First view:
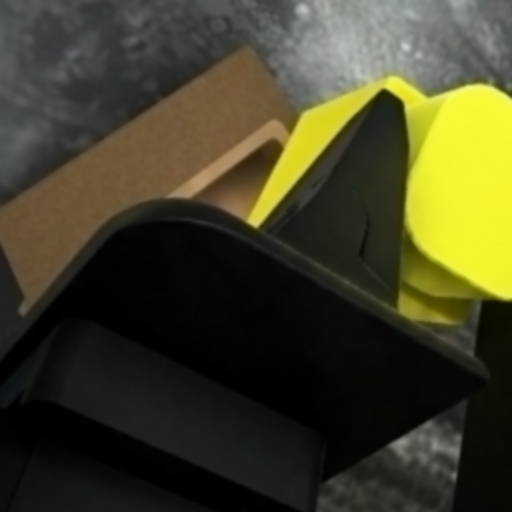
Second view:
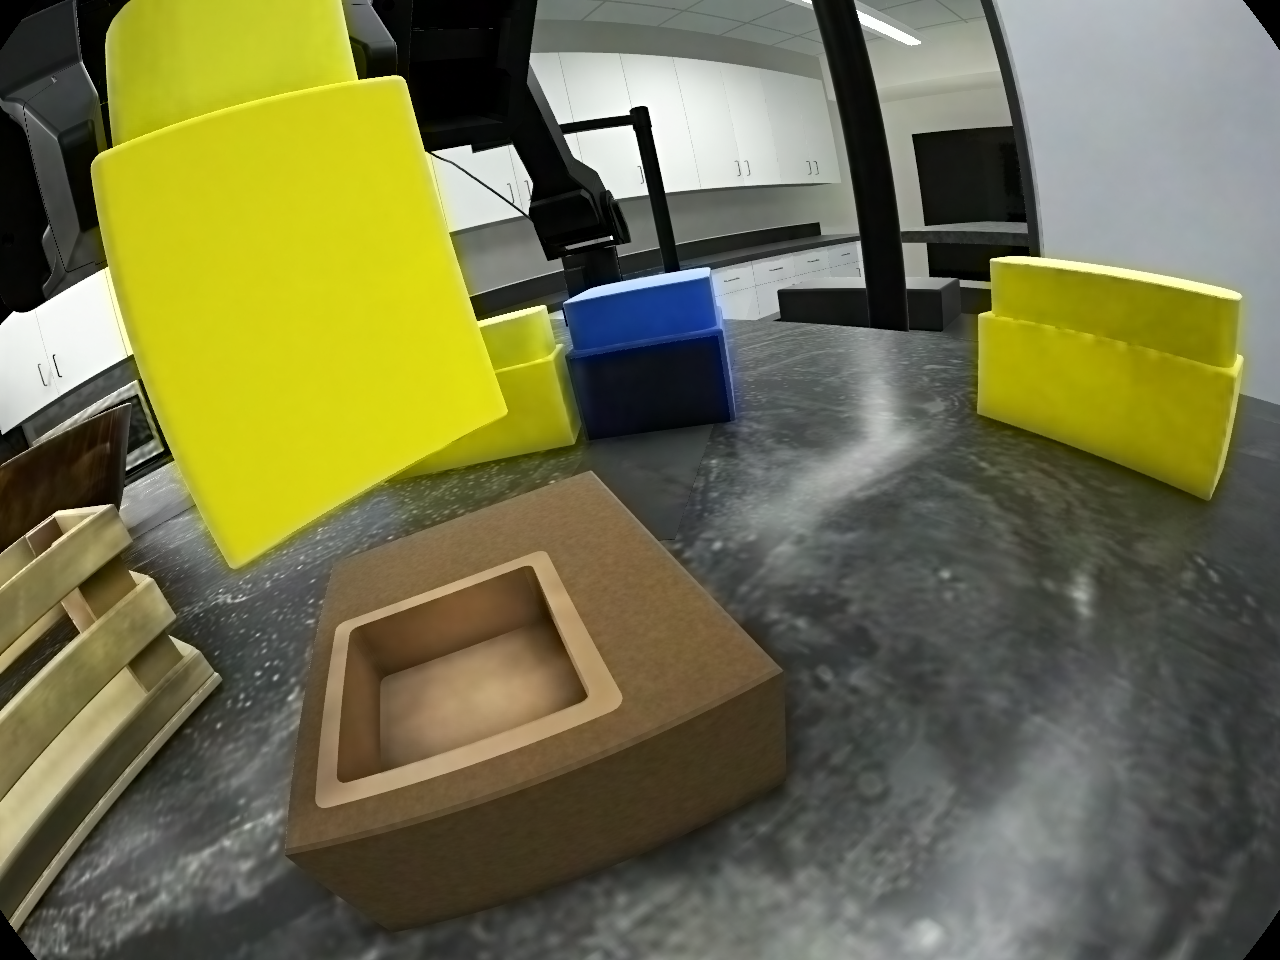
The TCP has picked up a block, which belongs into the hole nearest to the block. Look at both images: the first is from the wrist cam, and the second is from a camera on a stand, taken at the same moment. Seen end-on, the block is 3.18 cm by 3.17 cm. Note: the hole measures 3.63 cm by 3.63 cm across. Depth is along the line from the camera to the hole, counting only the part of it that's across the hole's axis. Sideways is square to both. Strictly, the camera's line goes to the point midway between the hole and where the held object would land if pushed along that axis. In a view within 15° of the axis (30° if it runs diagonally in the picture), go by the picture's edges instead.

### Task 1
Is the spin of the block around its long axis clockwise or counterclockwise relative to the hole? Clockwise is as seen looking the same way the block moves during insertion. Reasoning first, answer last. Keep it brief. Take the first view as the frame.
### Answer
Across its leading end, its midline runs from (301, 281) to (365, 148)
Matched to the hole, that would run from (277, 260) to (387, 169)
So it's rolled about 25° counterclockwise
Final answer: Counterclockwise
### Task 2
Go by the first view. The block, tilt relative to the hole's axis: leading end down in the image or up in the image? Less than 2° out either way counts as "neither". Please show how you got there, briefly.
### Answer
Leading end at (334, 213)
50 mm back along its center line: (469, 195)
If it were straight, that would be at (468, 175)
The difference has a component of 19.5 px down in the image
At about 6.43 px/mm, that's 19.5 / 6.43 = 3.0 mm
Its back end leans asin(3.0 / 50) = 3° that way, so its leading end points up in the image
Final answer: Up
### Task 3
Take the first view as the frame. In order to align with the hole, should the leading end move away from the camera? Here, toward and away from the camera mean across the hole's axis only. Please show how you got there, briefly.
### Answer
The first view: leading end at (334, 213), hole at (263, 238)
The second view: leading end at (341, 468), hole at (445, 660)
Let g be the gap along the axis, d the offset away from the first view's camera, and s the offset downward in the first view
s ≈ -1.1 mm
In the first view it looks 15.3 mm out along the axis: 0.35 g + 0.94 d + 0.01 s = 15.3
In the second view it looks 25.0 mm out along the axis: 0.81 g - 0.48 d + 0.35 s = 25.0
Solving: g = 33.6 mm, d = 3.8 mm
Final answer: No
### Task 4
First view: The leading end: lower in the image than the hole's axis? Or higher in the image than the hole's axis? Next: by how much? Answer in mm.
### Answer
1.1 mm higher
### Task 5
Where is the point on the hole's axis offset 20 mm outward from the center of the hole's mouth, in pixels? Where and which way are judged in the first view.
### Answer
(294, 229)
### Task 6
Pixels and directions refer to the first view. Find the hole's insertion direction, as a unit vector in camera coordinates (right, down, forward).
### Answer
[-0.48, 0.14, 0.87]
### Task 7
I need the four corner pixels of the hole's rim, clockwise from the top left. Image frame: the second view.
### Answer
(350, 629), (531, 563), (592, 697), (336, 785)
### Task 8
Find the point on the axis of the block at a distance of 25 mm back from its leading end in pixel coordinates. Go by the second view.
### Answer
(265, 267)
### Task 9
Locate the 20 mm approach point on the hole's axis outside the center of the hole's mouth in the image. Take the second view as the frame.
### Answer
(389, 550)
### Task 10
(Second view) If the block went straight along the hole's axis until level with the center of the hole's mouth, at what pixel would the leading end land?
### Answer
(445, 677)
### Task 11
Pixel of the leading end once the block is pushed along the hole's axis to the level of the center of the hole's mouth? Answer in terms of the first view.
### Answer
(276, 229)
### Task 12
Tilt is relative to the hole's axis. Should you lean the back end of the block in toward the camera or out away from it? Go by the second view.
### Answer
toward
